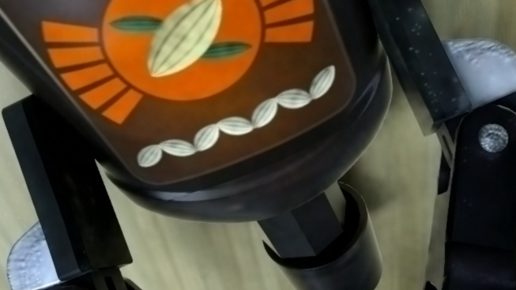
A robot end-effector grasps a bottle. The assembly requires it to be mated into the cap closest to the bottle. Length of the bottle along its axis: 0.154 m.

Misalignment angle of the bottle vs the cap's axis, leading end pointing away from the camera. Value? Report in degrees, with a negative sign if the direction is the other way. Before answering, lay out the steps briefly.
If it were straight, the bottle would be seen about 42° from end-on
It's seen about 39° from end-on
Its rear end leans 42 - 39 = 3° towards the camera, so its leading end points away from the camera
Answer: 3

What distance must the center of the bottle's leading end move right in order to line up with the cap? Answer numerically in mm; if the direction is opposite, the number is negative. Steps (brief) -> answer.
Leading end at (303, 219), cap at (312, 222)
Gap along the axis ≈ 3.2 mm
Pushed straight in, it lands at (306, 226)
Its miss has a component of 7.4 px left
Scale that way ≈ 3.51 px/mm
Offset = 7.4 / 3.51 = 2.1 mm
Answer: 2.1

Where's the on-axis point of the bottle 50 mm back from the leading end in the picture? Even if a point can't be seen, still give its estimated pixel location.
(233, 98)

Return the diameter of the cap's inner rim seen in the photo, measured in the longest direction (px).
96 px

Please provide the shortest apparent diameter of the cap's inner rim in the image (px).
73 px

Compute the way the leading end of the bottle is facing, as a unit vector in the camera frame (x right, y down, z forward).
[0.37, 0.63, 0.68]

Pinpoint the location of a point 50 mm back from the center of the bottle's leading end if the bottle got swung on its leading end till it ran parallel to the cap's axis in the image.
(235, 91)

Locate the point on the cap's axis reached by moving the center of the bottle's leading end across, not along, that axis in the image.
(309, 215)

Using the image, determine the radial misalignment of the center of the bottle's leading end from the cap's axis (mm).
2.1 mm
